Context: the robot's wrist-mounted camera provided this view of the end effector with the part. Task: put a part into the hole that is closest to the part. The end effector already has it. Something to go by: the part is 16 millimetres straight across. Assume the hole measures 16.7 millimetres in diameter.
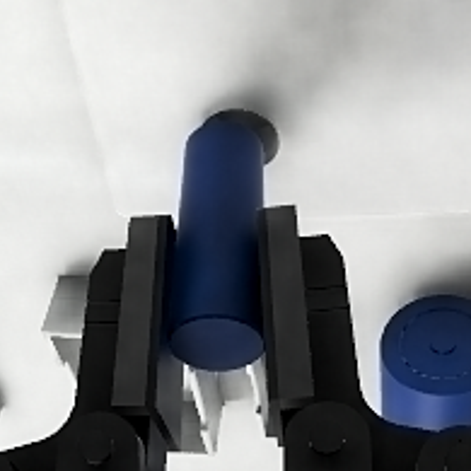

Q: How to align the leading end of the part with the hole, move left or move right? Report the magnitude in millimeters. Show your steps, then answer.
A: Leading end at (224, 150), hole at (239, 141)
Gap along the axis ≈ 3.9 mm
Pushed straight in, it lands at (226, 137)
Its miss has a component of 13.1 px left
Scale that way ≈ 4.82 px/mm
Offset = 13.1 / 4.82 = 2.7 mm
Answer: 2.7 mm right
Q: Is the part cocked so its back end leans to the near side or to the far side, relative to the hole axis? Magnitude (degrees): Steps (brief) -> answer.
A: If it were straight, the part would be seen about 42° from end-on
It's seen about 41° from end-on
Its back end leans 42 - 41 = 1° to the near side, so its leading end points to the far side
Answer: 1° to the near side
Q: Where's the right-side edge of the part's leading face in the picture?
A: (263, 154)
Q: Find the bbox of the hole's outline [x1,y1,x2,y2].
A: [198, 109, 279, 170]
